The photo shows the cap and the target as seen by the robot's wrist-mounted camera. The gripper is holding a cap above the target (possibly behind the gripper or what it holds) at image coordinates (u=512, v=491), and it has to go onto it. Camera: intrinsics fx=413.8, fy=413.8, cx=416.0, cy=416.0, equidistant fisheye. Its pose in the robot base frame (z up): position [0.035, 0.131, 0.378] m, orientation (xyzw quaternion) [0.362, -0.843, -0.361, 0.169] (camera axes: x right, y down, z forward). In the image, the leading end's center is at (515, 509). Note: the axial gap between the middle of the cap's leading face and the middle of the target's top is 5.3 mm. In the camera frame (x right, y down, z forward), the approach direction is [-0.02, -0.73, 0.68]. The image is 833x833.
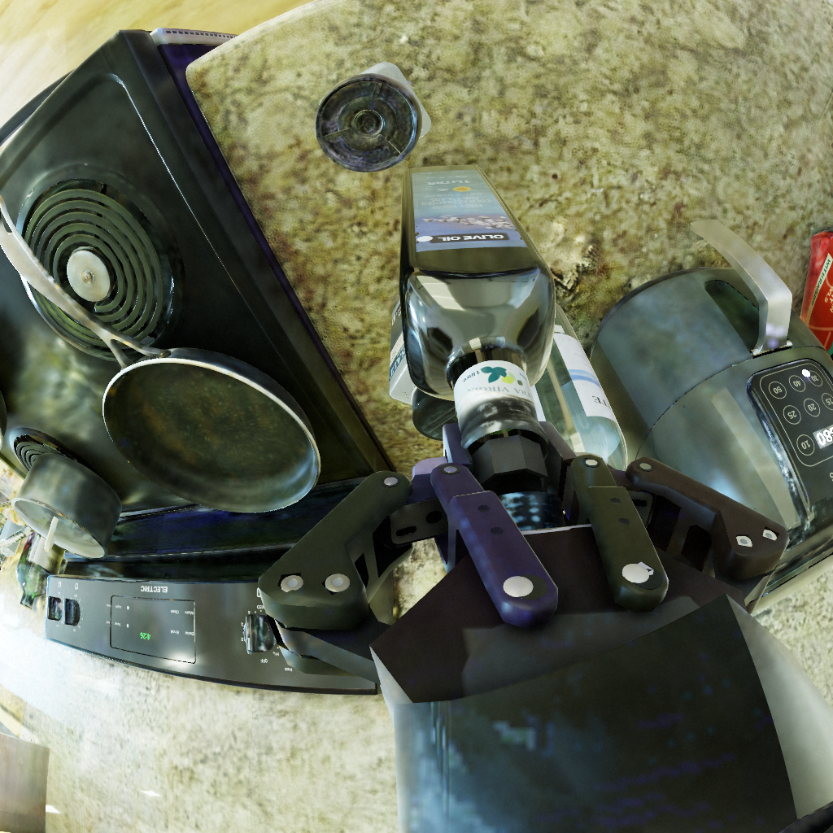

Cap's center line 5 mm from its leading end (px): (516, 523)
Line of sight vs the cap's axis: 71°
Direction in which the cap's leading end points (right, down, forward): [-0.02, -0.84, 0.55]
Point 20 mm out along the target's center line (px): (521, 543)
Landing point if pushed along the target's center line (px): (512, 496)
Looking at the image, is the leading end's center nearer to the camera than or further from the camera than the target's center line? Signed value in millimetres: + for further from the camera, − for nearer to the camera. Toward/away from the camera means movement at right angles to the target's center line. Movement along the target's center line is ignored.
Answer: 3.4
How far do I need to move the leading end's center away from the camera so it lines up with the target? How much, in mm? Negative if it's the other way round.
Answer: -3.4
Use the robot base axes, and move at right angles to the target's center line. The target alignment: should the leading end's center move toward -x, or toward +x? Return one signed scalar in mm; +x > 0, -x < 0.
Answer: 3.0
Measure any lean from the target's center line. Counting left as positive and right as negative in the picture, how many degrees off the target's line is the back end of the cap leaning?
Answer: 3°
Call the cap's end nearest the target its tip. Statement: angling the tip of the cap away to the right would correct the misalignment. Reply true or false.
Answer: false
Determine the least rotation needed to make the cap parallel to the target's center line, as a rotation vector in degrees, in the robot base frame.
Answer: [7, 7, 0]
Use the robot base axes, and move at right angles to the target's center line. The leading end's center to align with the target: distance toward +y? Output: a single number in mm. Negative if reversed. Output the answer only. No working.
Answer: -1.6
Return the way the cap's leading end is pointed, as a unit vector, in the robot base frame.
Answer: [0.12, -0.12, -0.98]
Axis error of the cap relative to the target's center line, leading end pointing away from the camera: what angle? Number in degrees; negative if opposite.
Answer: -10
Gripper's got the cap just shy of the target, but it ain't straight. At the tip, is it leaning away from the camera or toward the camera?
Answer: Toward
